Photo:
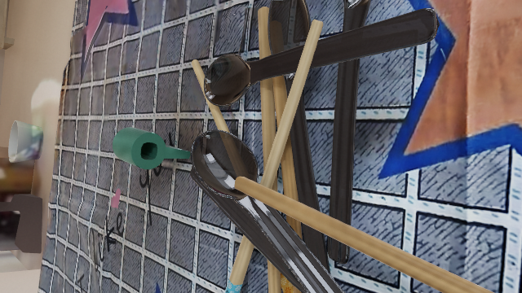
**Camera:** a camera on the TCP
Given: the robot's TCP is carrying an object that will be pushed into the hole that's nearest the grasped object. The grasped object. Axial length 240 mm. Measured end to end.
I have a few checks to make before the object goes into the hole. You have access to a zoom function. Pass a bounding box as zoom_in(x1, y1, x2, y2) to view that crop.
zoom_in(130, 60, 310, 240)
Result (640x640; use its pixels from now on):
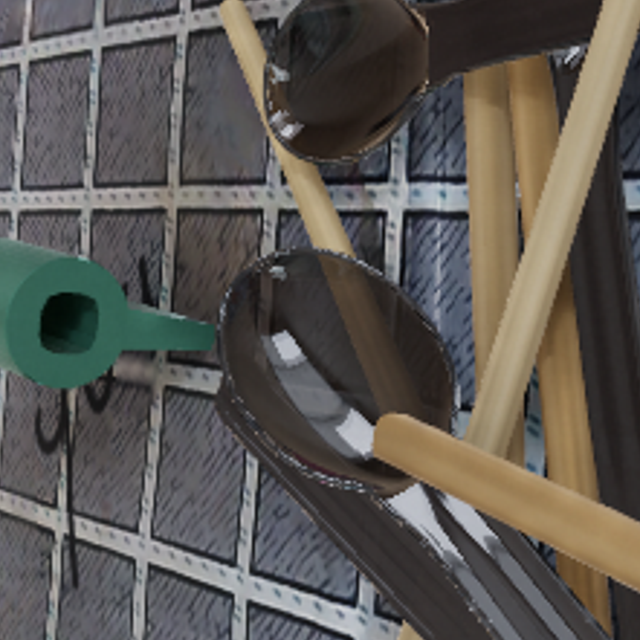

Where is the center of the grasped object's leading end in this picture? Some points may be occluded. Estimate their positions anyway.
[389, 435]

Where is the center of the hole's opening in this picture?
[69, 323]

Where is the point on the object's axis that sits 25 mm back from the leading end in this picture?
[484, 481]

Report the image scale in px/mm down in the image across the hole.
4.9

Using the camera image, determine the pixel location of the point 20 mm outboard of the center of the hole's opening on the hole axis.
[112, 338]

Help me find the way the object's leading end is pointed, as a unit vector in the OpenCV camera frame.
[-0.57, -0.20, 0.80]

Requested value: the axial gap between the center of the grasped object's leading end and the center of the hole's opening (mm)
110 mm

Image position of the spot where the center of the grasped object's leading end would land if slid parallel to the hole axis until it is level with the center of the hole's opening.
[80, 328]

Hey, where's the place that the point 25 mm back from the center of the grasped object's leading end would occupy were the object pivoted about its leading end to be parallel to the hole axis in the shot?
[491, 470]

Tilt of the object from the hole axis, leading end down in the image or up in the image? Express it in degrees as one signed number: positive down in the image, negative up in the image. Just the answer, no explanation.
-4

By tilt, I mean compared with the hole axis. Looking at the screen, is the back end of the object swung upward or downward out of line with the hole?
downward

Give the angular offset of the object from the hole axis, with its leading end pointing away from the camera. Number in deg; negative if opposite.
1

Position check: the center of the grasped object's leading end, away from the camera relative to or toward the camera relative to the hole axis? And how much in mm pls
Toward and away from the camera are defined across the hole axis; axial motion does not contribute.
away, 3 mm

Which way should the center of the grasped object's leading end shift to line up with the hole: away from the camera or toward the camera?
toward

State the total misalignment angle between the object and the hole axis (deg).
4 deg
